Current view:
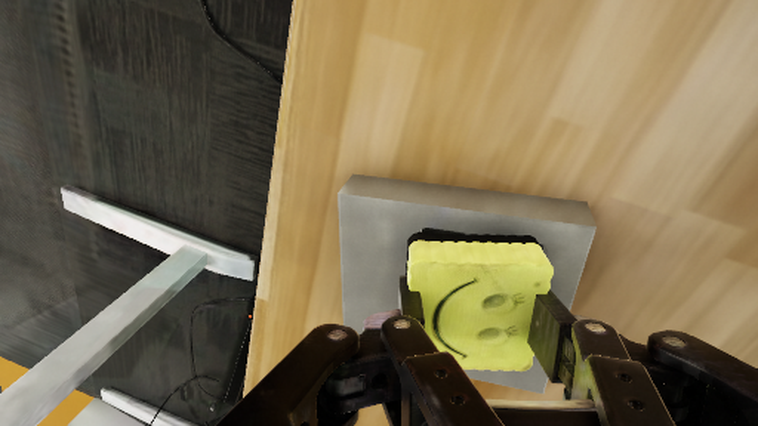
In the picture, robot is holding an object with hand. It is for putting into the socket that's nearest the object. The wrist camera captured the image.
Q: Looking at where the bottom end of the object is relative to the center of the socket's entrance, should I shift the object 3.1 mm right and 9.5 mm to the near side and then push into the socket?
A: No. That move goes the wrong way. Tilt the object's tail end 13° left and 3° to the far side, pivoting on its leading end. Move the object 3.1 mm right and 9.5 mm to the far side. Then guide it straight in.
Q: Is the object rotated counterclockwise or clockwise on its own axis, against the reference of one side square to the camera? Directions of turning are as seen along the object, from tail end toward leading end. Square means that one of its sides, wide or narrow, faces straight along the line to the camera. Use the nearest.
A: Clockwise
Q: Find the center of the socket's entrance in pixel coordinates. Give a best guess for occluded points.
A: (473, 286)
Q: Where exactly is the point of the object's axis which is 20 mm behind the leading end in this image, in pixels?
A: (474, 319)
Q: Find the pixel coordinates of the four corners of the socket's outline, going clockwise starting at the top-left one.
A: (417, 226), (550, 245), (525, 342), (411, 320)
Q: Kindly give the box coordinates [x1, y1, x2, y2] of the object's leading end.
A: [402, 231, 539, 337]
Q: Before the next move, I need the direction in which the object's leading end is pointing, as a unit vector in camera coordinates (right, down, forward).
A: [0.03, -0.43, 0.90]
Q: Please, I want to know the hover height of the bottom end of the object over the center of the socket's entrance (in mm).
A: 13.1 mm
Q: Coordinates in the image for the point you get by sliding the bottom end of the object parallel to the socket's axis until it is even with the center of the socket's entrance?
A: (468, 268)
